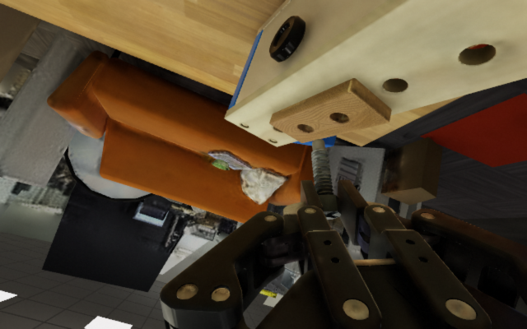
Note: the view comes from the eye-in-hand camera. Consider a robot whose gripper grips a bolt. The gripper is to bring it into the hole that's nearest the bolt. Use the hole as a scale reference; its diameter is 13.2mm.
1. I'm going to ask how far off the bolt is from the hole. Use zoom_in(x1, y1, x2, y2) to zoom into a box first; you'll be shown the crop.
zoom_in(260, 80, 360, 180)
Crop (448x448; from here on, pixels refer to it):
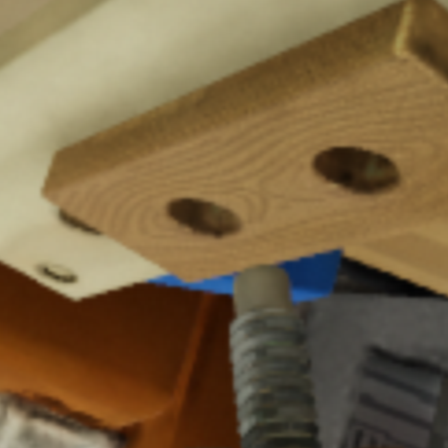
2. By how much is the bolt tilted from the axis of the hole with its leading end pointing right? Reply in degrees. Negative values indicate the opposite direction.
-18
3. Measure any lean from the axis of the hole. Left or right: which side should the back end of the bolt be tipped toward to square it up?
Left
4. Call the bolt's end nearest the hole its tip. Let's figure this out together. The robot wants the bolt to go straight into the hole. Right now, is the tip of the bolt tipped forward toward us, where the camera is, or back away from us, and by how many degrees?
Back away from us, 10 degrees.
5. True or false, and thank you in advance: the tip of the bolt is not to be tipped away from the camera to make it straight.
True
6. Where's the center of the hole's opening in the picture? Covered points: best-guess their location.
(355, 171)
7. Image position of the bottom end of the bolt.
(260, 277)
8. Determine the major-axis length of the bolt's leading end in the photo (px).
56 px
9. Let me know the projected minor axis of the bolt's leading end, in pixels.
29 px
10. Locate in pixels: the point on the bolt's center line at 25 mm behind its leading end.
(277, 423)
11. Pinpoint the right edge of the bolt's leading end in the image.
(288, 276)
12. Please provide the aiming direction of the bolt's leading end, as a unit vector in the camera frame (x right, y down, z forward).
[0.00, -0.88, 0.47]
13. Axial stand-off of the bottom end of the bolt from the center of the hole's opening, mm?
22 mm
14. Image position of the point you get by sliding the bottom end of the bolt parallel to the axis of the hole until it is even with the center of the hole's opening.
(293, 156)
